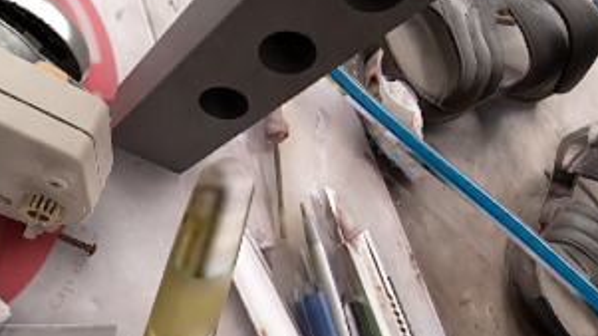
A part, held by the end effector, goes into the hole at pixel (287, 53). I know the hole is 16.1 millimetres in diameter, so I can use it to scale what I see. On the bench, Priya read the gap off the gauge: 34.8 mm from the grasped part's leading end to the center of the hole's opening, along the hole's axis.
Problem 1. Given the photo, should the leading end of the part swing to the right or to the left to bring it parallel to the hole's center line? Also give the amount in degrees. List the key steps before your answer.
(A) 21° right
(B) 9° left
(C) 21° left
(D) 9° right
Leading end at (232, 163)
30 mm back along its center line: (197, 279)
If it were straight, that would be at (218, 282)
The difference has a component of 21.6 px to the left
At about 4.67 px/mm, that's 21.6 / 4.67 = 4.6 mm
Its tail end leans asin(4.6 / 30) = 9° that way, so its leading end points to the right
Answer: B
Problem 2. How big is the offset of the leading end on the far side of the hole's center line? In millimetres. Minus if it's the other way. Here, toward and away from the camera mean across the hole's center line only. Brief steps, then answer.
Leading end at (232, 163), hole at (287, 53)
Gap along the axis ≈ 34.8 mm
Pushed straight in, it lands at (245, 56)
Its miss has a component of 7.3 px further from the camera
Scale that way ≈ 2.65 px/mm
Offset = 7.3 / 2.65 = 2.8 mm
Answer: 2.8
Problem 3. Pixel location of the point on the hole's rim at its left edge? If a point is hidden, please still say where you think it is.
(257, 50)
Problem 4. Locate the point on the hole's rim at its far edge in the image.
(284, 74)
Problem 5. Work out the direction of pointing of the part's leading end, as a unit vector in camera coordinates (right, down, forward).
[0.22, -0.87, 0.44]
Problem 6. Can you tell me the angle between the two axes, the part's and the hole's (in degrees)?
9
